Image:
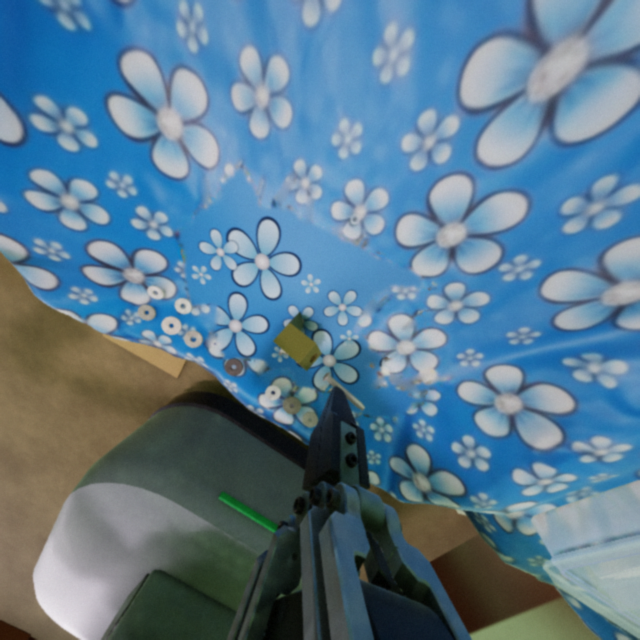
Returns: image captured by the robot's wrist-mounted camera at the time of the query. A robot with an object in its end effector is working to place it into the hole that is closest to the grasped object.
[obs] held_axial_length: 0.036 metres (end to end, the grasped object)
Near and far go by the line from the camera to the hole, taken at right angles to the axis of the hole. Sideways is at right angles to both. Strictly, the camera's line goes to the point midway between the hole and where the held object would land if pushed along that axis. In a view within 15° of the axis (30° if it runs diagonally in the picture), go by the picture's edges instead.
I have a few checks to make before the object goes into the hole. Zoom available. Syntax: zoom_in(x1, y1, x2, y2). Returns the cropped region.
zoom_in(280, 310, 380, 410)
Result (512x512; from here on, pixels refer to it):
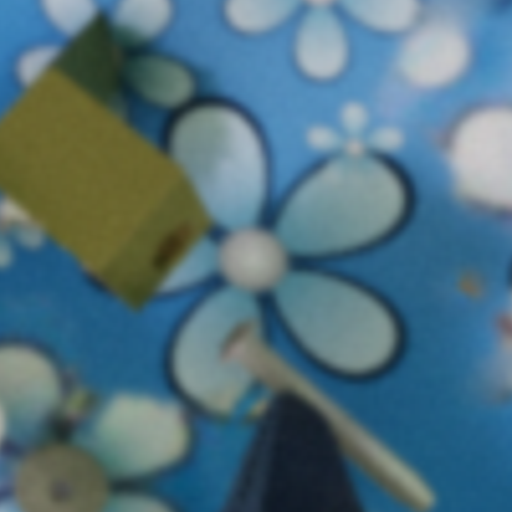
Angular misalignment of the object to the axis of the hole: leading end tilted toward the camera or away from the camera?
toward
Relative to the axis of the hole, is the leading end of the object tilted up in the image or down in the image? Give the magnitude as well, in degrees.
up, 1°
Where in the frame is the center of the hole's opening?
(173, 244)
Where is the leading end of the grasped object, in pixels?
(229, 333)
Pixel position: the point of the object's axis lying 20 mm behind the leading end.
(338, 428)
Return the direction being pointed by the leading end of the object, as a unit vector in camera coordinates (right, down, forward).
[-0.77, -0.62, 0.16]
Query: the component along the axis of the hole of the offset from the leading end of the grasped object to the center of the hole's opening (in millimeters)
14.6 mm
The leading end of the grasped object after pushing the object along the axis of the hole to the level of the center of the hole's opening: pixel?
(156, 271)
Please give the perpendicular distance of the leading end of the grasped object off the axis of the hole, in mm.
4.9 mm
